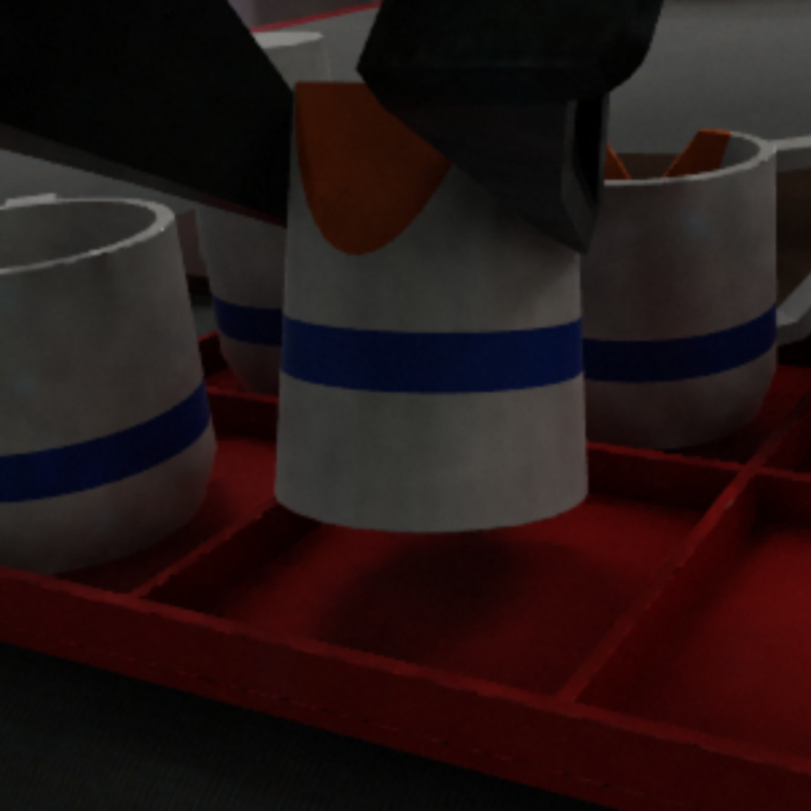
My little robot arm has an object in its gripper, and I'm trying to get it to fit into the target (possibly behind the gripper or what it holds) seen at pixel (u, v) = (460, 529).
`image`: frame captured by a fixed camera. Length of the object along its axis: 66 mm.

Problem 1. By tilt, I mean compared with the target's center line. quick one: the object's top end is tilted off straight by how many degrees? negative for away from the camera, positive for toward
-11°

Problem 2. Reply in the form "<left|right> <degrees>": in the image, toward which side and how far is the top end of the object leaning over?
right 7

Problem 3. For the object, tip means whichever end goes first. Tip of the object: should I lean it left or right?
Right.

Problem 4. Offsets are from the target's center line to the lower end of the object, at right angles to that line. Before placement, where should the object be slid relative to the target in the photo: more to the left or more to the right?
It should be slid more to the right.
